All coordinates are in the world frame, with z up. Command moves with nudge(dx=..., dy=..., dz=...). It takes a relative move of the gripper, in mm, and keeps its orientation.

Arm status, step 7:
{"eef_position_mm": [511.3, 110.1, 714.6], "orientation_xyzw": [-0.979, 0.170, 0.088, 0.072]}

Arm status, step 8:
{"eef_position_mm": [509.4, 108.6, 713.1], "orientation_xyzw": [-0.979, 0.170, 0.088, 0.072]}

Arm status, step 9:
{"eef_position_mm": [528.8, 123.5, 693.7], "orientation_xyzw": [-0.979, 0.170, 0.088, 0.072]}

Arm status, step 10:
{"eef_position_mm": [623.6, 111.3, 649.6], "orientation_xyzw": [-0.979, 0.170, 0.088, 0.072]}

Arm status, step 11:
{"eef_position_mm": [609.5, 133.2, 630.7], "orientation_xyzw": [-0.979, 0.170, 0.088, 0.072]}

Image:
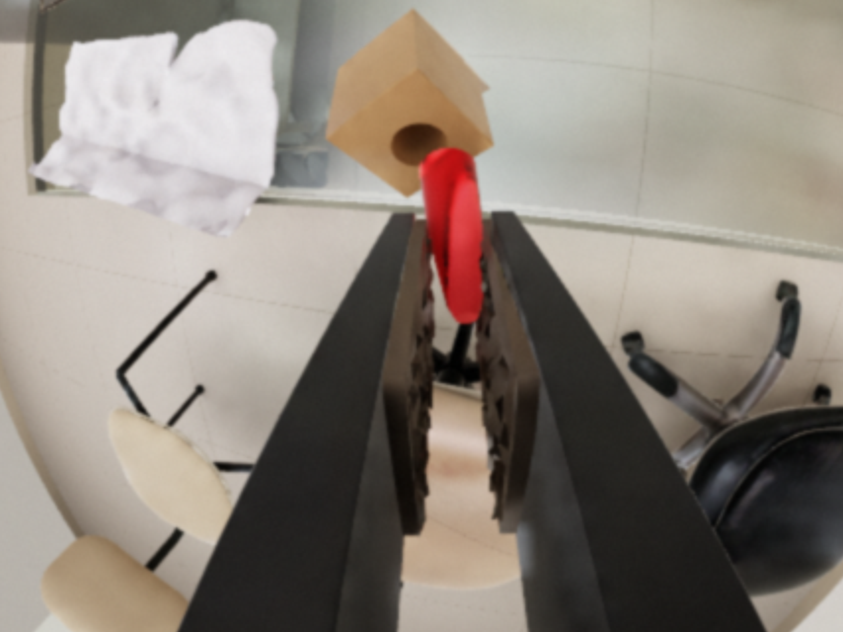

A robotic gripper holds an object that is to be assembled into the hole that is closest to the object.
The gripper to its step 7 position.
nudge(dx=-98.2, dy=-23.1, dz=83.9)
